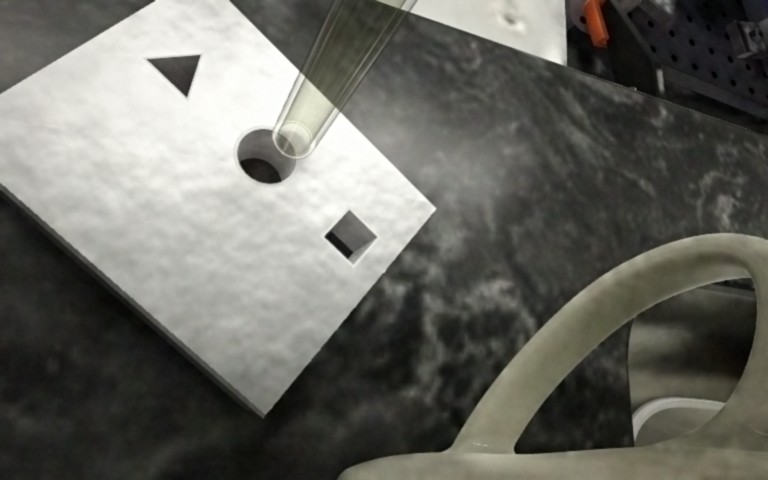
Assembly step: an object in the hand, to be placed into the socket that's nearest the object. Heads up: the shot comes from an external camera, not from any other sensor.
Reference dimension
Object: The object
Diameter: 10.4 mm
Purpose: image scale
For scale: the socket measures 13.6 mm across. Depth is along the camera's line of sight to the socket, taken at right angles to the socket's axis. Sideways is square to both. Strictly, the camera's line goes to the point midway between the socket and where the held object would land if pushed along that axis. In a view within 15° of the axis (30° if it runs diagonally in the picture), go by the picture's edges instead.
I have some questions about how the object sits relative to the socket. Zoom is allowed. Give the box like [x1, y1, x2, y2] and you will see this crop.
[190, 60, 380, 250]
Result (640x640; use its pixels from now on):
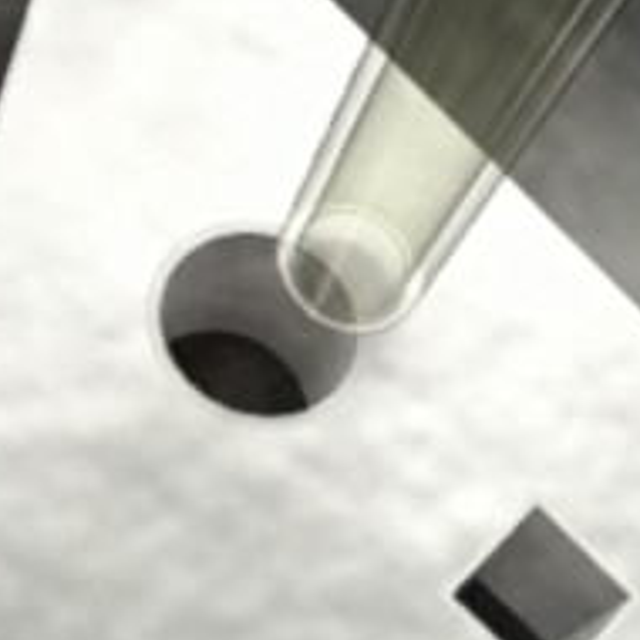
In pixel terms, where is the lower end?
(349, 266)
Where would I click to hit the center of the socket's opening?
(260, 323)
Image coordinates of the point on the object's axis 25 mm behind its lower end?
(453, 85)
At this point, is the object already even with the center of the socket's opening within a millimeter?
no
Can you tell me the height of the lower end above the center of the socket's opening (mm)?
3.0 mm
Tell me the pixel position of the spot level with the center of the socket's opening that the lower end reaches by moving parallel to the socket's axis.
(340, 284)
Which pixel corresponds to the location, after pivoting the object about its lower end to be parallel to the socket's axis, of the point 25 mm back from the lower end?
(447, 81)
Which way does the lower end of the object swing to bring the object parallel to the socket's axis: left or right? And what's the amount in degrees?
right, 1°
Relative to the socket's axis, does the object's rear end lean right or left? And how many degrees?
right, 1°
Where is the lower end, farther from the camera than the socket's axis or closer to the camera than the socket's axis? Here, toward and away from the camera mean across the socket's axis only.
farther
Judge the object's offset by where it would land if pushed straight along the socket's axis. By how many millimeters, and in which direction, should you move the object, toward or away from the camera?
5.6 mm toward the camera
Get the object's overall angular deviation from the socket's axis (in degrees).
1°
